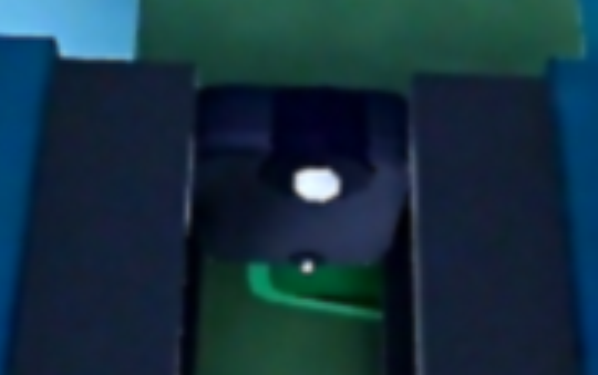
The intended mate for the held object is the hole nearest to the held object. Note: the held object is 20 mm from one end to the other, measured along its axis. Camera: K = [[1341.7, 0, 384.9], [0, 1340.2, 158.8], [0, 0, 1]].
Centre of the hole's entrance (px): (375, 269)
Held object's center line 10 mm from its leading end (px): (298, 183)
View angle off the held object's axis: 22 degrees
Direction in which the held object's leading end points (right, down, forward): [-0.10, 0.42, 0.90]
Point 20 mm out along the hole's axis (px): (422, 118)
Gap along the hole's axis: 0.0026 m
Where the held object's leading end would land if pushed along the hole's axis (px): (289, 260)
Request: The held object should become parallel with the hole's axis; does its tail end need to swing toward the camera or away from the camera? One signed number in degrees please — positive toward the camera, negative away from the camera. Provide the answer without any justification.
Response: -5
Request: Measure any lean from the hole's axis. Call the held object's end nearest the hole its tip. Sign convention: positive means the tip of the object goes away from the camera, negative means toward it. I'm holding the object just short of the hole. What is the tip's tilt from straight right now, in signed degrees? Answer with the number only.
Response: 5
